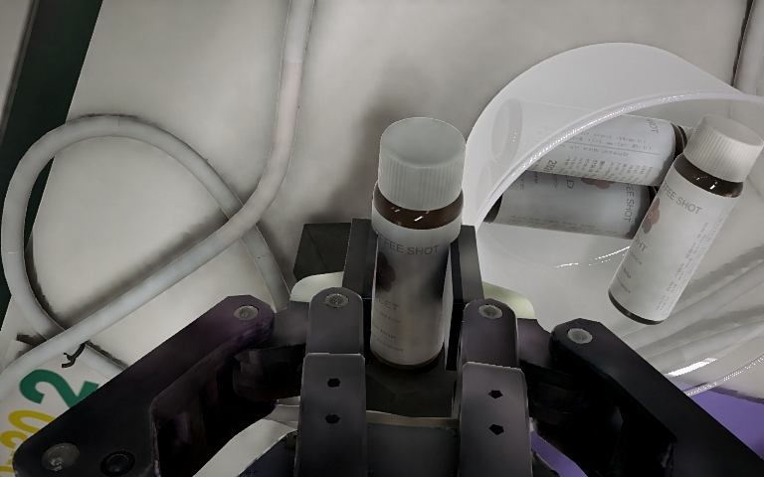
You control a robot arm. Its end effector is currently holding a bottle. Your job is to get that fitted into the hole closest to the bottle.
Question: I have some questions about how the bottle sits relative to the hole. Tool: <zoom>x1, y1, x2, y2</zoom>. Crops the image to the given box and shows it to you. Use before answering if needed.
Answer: <zoom>240, 67, 650, 477</zoom>
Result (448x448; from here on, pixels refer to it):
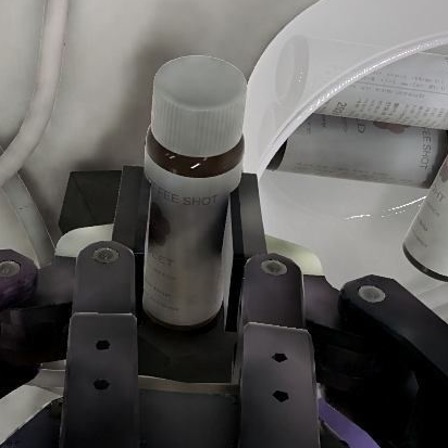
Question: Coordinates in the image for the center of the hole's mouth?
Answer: (178, 300)
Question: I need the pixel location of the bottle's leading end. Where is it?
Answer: (180, 300)
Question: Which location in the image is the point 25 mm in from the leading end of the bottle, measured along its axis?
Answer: (186, 241)
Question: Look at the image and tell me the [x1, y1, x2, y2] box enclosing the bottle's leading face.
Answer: [140, 269, 220, 332]
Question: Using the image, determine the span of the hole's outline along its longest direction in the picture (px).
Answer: 94
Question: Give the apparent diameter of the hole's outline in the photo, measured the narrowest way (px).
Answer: 61
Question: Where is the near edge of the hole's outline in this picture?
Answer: (167, 330)
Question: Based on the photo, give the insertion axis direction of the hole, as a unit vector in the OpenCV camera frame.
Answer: [-0.25, 0.80, 0.55]
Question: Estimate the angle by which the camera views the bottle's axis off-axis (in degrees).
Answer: 38.9
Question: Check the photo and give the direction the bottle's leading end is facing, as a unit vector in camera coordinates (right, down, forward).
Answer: [-0.04, 0.73, 0.69]
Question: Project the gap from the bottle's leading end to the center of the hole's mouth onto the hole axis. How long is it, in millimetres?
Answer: 4.1 mm
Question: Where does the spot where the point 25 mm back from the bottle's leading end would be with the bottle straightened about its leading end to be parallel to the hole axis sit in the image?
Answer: (205, 233)
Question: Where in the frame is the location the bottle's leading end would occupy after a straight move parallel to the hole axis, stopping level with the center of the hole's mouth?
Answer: (176, 310)
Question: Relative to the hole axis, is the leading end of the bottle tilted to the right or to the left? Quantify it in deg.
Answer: 9.3° right
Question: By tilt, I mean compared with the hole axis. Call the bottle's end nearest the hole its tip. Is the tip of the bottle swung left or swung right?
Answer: It's swung right.
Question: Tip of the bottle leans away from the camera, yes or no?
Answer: Yes
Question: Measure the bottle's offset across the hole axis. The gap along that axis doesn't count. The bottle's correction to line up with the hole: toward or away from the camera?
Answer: Away
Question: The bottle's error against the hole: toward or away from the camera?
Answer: Toward
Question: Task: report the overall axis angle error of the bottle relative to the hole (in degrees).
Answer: 15.0
